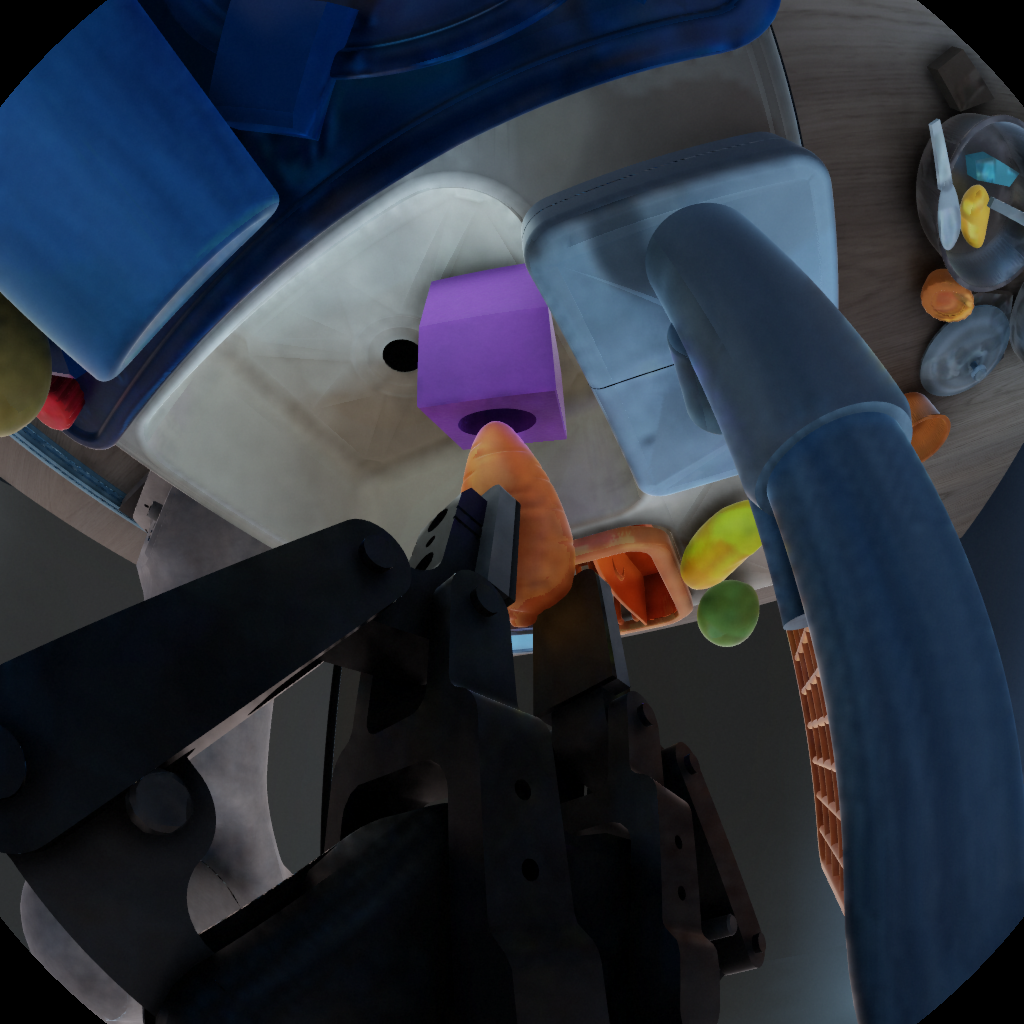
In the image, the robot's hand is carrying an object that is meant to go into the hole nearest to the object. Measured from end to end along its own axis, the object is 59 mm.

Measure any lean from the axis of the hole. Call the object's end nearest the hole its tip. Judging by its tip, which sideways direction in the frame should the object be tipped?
Right

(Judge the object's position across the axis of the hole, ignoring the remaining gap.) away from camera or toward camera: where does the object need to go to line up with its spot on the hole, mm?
away from camera, 18 mm

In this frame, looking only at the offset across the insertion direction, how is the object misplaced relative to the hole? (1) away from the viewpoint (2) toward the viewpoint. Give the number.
2

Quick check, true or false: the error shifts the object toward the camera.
True

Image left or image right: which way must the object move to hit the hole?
Image right

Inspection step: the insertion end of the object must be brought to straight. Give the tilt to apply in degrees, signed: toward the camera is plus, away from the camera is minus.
7°

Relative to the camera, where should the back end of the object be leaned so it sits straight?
Away from the camera
